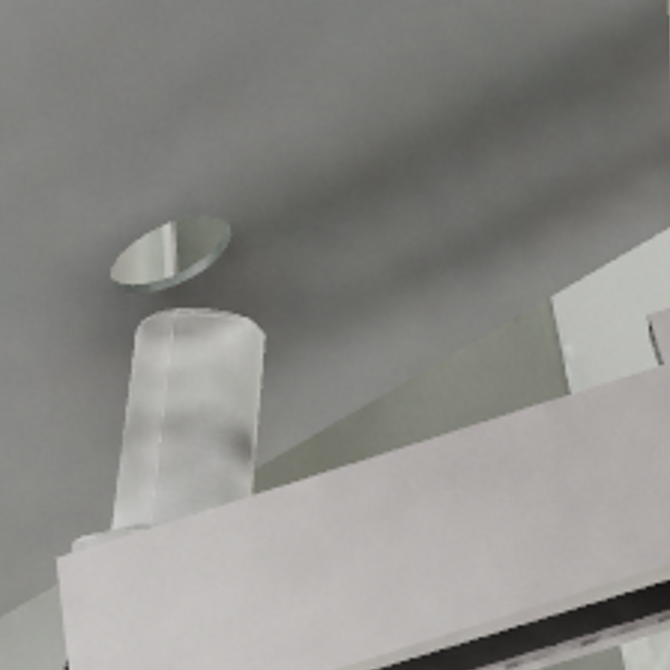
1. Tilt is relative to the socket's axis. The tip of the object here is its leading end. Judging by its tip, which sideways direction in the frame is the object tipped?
Right
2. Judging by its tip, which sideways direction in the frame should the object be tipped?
Left
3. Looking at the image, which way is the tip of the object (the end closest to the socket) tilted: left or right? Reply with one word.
right
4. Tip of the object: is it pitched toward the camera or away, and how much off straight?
Toward, 4°
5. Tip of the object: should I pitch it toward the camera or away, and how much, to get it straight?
Away, 4°
